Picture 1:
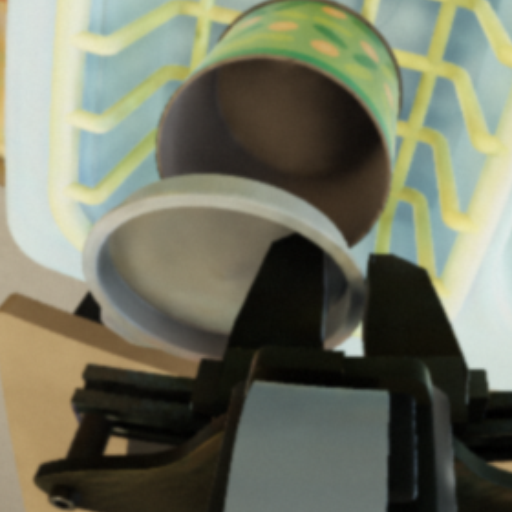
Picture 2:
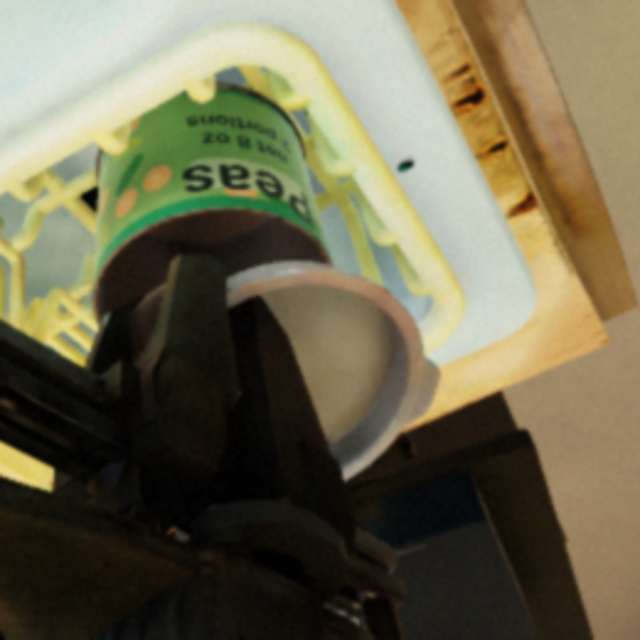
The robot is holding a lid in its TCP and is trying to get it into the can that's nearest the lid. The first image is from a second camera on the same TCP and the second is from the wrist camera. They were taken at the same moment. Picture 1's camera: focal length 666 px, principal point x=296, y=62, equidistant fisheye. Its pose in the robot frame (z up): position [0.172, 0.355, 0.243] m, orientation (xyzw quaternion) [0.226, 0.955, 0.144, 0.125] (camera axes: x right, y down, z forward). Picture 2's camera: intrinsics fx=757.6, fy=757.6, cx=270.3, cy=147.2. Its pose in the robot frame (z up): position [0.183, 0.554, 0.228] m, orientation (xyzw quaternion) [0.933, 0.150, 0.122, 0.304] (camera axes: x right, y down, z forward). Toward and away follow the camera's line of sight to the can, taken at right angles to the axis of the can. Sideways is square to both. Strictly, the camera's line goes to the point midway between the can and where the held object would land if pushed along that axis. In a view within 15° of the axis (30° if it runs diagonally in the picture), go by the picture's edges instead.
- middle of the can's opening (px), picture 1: x=269, y=168
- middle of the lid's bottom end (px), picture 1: x=227, y=262
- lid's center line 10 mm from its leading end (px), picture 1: x=221, y=295
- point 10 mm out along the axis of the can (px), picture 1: x=261, y=187
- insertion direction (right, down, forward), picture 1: [0.17, -0.33, 0.93]
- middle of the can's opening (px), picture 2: x=216, y=298
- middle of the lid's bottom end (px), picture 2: x=276, y=368
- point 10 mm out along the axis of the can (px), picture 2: x=219, y=328
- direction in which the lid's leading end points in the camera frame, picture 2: [-0.25, -0.40, 0.88]
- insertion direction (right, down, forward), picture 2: [-0.14, -0.60, 0.79]
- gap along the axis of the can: 26.6 mm
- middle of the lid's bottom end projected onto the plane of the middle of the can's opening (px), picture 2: x=261, y=283
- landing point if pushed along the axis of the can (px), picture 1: x=253, y=204
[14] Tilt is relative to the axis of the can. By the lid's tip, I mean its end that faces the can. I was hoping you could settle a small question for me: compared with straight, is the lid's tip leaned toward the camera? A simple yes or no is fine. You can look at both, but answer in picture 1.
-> Yes
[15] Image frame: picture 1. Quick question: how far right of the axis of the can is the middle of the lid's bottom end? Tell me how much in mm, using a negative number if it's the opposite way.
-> -0.2
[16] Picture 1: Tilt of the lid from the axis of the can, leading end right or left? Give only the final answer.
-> left
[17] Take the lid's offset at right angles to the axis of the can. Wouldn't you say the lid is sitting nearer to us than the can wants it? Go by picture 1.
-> No
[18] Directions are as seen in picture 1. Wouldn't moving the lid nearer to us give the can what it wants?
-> Yes
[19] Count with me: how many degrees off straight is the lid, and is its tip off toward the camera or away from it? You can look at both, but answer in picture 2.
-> 12 degrees, away from the camera.
